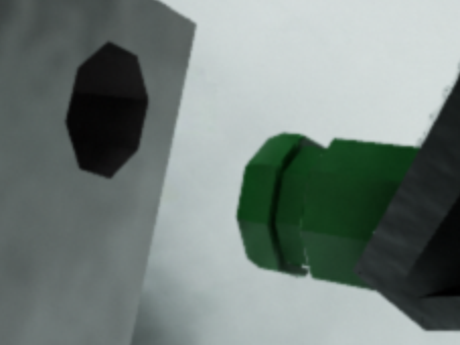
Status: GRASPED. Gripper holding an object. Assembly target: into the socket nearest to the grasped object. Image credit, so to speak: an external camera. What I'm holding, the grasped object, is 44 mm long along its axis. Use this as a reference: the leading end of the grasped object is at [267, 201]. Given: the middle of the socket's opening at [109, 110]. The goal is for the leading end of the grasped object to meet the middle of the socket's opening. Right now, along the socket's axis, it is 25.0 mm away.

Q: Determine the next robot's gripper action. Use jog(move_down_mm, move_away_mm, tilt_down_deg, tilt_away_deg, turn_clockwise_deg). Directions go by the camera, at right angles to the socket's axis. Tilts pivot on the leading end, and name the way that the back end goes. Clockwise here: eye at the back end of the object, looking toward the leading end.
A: jog(-9.0, -2.7, 1, 1, 0)

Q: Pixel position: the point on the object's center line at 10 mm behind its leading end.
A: [338, 212]

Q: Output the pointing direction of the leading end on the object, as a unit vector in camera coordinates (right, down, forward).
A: [-0.81, -0.03, 0.58]

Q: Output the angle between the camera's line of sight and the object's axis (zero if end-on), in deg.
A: 62°

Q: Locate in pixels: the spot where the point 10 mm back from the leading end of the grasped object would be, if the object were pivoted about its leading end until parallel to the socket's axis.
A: [339, 213]

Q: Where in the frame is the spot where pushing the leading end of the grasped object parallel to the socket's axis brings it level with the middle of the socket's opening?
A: [111, 175]

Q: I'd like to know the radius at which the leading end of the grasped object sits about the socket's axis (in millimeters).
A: 9.4 mm
